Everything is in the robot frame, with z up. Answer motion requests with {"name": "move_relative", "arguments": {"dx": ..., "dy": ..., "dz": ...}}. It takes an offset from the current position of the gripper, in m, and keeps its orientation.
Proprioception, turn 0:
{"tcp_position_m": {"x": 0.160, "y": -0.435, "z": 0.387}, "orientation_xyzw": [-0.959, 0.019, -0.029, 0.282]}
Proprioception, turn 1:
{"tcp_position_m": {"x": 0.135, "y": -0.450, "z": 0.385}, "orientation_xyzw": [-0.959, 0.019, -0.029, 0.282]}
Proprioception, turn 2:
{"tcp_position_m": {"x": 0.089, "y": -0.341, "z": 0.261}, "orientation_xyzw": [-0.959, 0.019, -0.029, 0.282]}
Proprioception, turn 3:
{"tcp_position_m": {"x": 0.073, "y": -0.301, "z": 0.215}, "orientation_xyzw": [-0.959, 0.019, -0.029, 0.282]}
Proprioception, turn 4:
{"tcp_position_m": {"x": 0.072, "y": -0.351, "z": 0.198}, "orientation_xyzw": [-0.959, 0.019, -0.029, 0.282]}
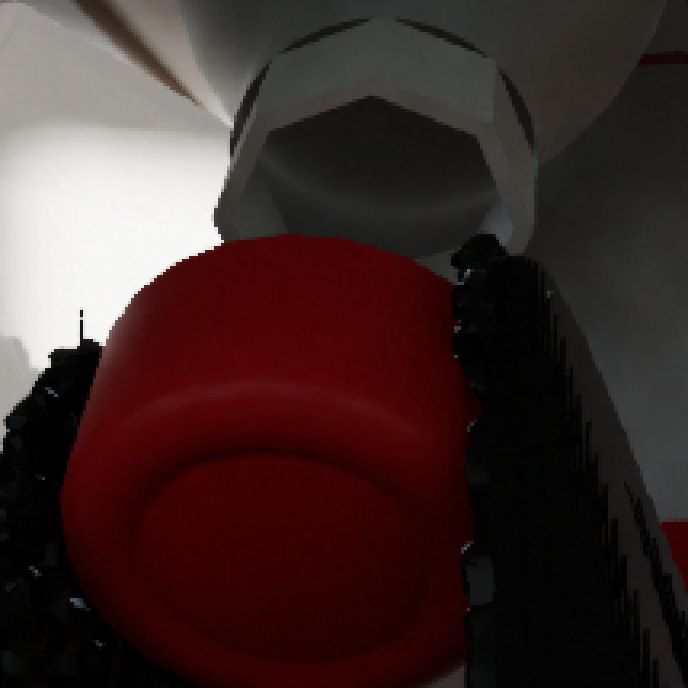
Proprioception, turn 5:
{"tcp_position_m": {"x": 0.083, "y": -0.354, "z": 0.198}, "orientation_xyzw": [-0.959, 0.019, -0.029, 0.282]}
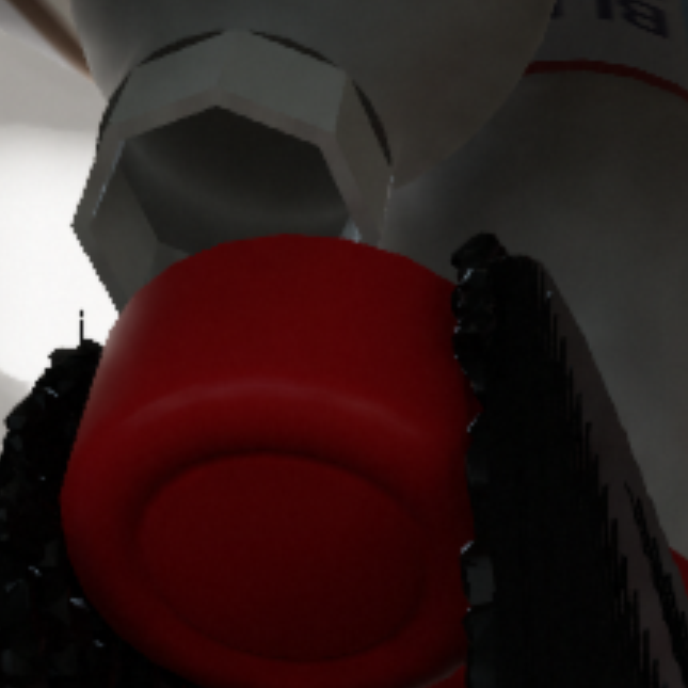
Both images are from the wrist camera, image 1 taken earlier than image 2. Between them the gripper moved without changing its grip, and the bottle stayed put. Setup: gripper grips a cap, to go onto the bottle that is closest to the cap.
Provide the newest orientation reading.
[-0.959, 0.019, -0.029, 0.282]

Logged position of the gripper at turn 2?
{"x": 0.089, "y": -0.341, "z": 0.261}
